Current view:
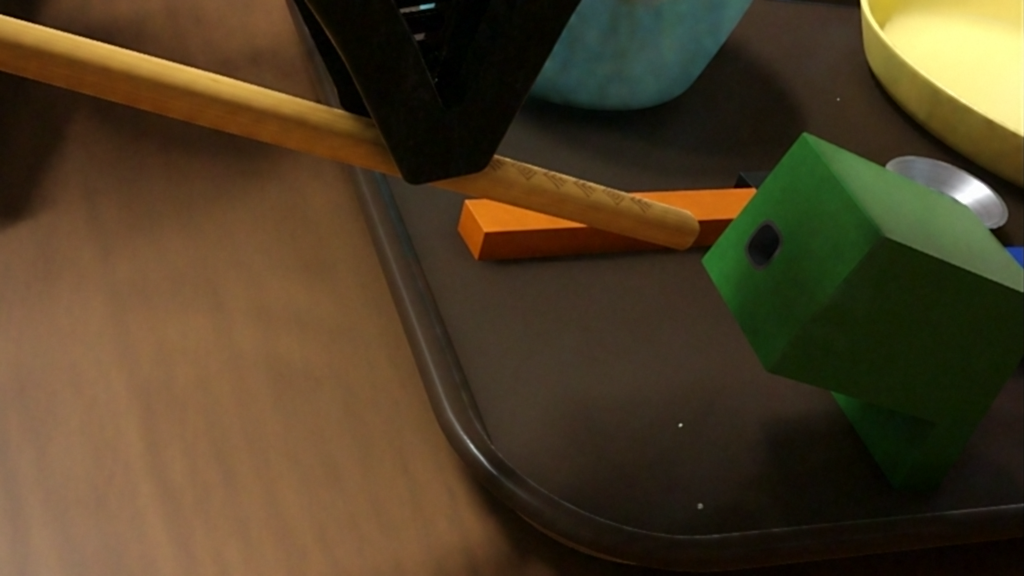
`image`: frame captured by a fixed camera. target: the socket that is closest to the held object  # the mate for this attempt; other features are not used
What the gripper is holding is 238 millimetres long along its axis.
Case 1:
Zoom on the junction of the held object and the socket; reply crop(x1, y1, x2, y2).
crop(580, 100, 860, 380)
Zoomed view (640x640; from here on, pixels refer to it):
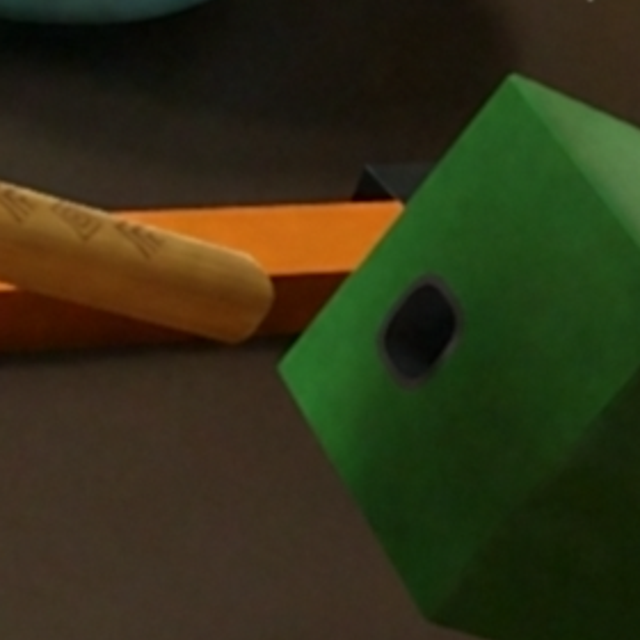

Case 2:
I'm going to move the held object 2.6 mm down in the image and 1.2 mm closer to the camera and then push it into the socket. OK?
No. That move goes the wrong way. Tilt the held object's rear end 3.3° up in the image and 6.1° farther from the camera, pivoting on its leading end. Move the held object 2.6 mm up in the image and 1.2 mm closer to the camera. Then push it straight in.
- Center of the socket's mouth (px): [419, 331]
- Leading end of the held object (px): [246, 300]
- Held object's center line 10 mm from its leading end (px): [162, 277]
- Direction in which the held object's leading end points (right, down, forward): [0.79, 0.17, 0.59]

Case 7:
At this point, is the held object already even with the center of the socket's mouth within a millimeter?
No
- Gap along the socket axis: 18.2 mm
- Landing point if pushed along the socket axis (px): [400, 356]
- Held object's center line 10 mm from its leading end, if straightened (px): [156, 268]
